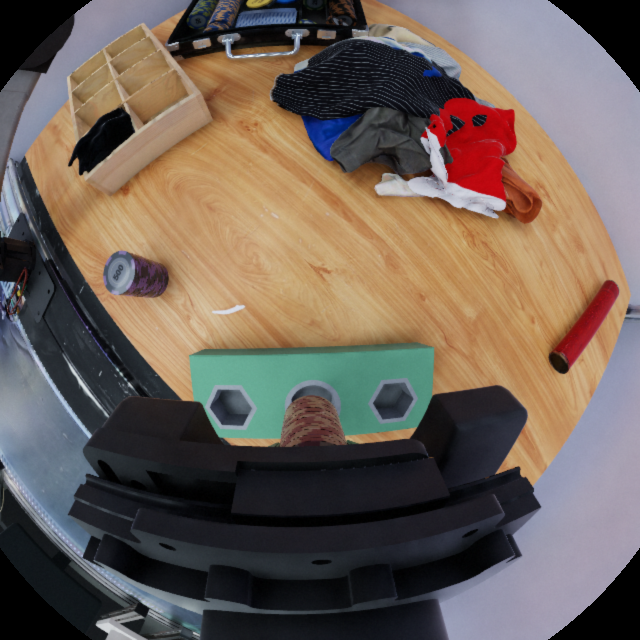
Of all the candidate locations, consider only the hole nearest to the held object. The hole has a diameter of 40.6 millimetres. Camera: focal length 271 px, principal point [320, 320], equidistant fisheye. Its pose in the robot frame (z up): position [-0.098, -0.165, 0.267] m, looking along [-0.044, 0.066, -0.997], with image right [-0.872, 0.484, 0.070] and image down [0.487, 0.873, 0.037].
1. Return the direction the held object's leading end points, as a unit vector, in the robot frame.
[-0.02, -0.02, -1.00]
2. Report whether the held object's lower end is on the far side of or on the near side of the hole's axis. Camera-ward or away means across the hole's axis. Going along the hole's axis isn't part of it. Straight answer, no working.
Near side
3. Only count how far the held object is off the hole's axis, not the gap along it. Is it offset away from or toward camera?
Toward
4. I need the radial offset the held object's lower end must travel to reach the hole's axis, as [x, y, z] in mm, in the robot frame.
[0.0, 6.4, 0.0]
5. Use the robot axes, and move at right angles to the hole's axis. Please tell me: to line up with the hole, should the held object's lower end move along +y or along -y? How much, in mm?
6.4 mm +y
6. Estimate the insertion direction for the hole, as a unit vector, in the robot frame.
[0.00, 0.00, -1.00]
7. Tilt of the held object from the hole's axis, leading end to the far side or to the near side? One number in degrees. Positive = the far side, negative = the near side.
-1
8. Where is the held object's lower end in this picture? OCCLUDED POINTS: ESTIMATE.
[311, 420]
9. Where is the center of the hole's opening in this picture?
[312, 407]
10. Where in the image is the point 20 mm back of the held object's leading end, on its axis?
[312, 432]
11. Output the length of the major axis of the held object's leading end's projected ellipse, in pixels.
54
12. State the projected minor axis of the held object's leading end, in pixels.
48
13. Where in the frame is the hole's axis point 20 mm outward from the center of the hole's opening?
[314, 415]
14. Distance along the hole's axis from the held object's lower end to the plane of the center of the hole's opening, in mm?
Unclear at this size: about 38 to 63 mm. A closer look would settle it.
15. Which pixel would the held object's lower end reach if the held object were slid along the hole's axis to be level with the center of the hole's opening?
[309, 401]
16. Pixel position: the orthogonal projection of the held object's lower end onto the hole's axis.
[315, 427]
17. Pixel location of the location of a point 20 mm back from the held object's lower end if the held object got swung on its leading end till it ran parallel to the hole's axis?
[312, 432]
